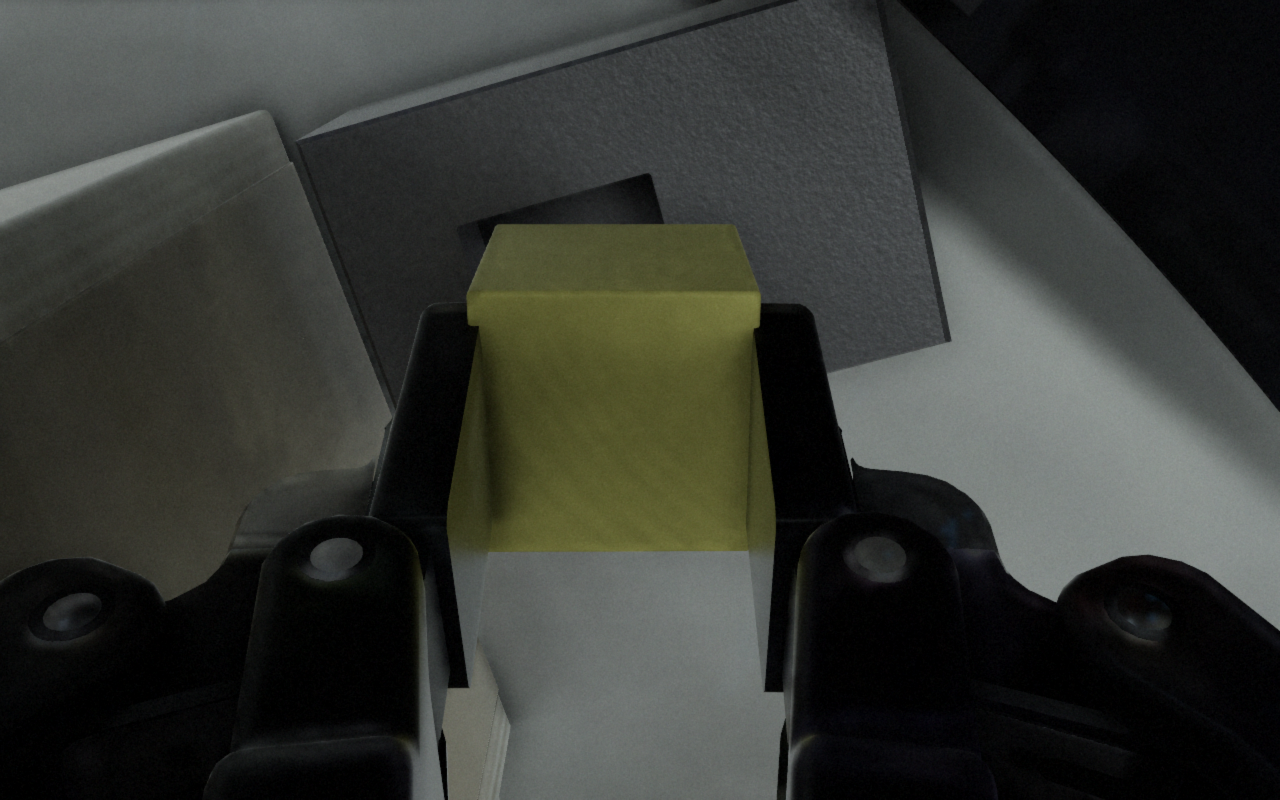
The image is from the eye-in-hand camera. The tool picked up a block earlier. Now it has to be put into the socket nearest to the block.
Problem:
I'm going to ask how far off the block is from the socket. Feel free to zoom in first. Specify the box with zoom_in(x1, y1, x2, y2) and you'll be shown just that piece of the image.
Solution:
zoom_in(420, 120, 920, 620)
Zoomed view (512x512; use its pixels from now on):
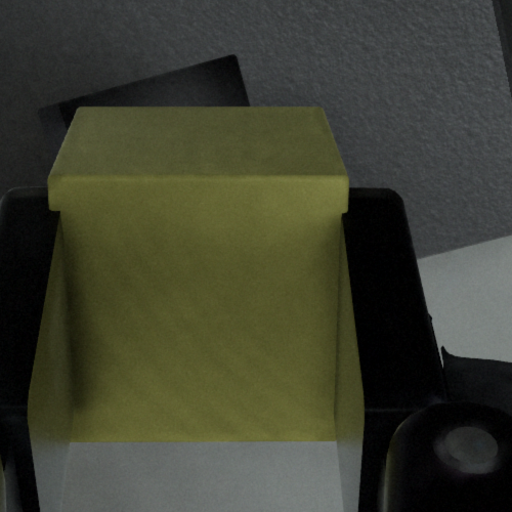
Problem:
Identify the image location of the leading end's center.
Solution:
(201, 222)
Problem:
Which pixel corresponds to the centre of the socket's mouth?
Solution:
(165, 178)
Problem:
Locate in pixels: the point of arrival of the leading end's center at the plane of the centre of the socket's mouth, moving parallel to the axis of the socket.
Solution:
(206, 148)
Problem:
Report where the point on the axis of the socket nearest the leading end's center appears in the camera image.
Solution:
(150, 259)
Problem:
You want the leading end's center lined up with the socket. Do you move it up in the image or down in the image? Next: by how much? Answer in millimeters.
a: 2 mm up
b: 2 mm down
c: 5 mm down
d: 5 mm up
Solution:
c
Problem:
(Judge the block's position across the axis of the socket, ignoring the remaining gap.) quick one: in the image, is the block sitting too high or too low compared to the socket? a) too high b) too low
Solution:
a
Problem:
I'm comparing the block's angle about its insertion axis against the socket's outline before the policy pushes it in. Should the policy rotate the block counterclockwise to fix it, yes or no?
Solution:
Yes.
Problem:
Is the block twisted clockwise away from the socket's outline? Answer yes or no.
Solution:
Yes
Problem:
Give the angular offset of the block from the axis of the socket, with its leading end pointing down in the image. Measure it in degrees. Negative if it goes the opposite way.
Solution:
-1
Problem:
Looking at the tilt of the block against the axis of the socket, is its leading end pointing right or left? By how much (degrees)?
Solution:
1° left
